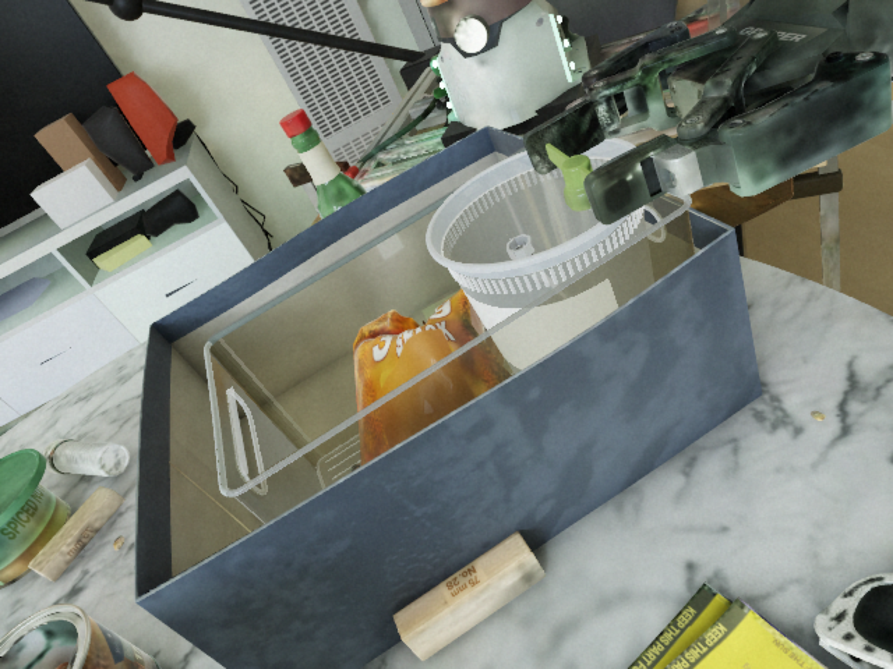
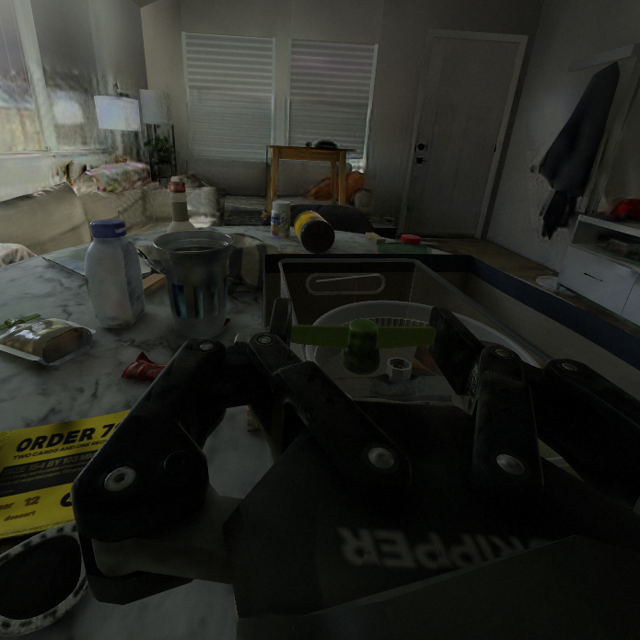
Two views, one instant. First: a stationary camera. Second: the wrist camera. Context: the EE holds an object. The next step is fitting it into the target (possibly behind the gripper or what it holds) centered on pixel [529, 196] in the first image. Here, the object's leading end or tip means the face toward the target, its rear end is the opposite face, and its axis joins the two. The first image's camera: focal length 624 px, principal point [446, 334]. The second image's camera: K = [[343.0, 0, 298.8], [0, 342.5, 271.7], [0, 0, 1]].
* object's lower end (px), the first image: [586, 202]
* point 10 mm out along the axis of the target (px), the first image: [523, 179]
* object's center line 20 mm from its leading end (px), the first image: [575, 165]
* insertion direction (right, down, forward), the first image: [0.39, 0.72, 0.57]
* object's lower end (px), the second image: [359, 365]
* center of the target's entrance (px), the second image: [418, 348]
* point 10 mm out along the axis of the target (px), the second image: [421, 331]
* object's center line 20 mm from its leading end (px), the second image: [363, 328]
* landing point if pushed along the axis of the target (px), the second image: [359, 365]
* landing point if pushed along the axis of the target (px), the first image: [586, 203]

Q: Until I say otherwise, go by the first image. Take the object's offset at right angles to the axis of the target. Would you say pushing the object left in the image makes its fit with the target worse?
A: No

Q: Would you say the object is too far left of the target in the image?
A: No

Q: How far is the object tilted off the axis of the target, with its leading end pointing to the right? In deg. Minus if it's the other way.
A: -1

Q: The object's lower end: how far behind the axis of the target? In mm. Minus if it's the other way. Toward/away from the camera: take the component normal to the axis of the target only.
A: -28

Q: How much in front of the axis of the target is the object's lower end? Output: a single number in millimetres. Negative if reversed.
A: 28

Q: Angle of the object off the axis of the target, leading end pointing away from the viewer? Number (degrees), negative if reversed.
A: 1
